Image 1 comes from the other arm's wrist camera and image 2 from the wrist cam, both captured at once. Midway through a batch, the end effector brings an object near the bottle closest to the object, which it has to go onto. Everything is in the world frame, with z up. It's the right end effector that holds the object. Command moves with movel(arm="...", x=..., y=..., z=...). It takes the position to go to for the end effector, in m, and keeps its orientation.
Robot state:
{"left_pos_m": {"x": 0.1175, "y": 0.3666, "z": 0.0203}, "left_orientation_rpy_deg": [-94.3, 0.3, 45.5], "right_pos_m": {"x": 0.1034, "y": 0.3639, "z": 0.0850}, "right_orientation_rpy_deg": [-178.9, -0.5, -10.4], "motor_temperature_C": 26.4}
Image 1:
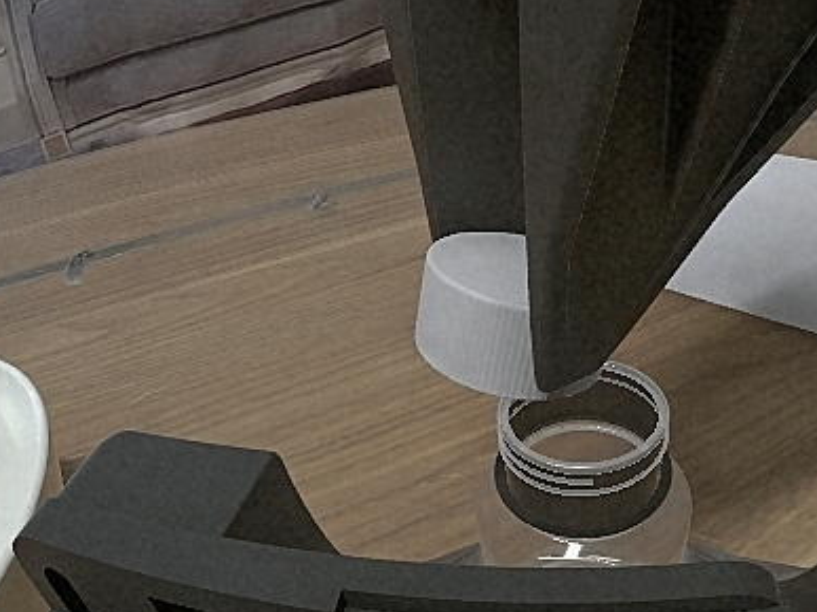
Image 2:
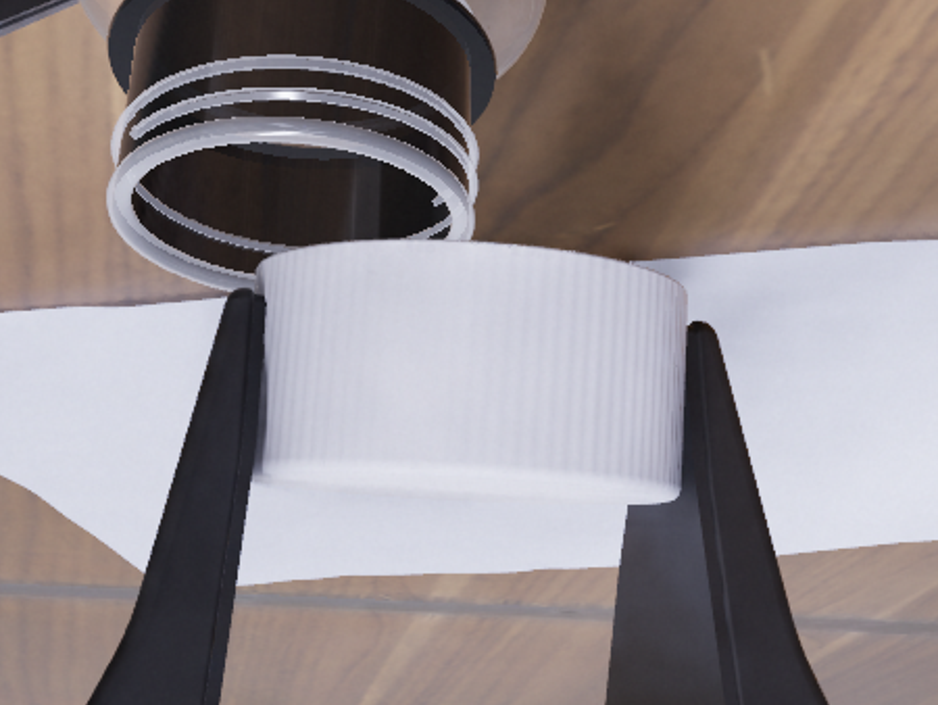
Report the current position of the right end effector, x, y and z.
{"x": 0.1034, "y": 0.3639, "z": 0.0850}

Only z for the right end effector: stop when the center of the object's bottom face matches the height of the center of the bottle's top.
movel(arm="right", x=0.1034, y=0.3639, z=0.0779)

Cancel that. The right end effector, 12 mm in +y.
movel(arm="right", x=0.1034, y=0.3759, z=0.0850)

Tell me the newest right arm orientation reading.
[-178.9, -0.5, -10.4]
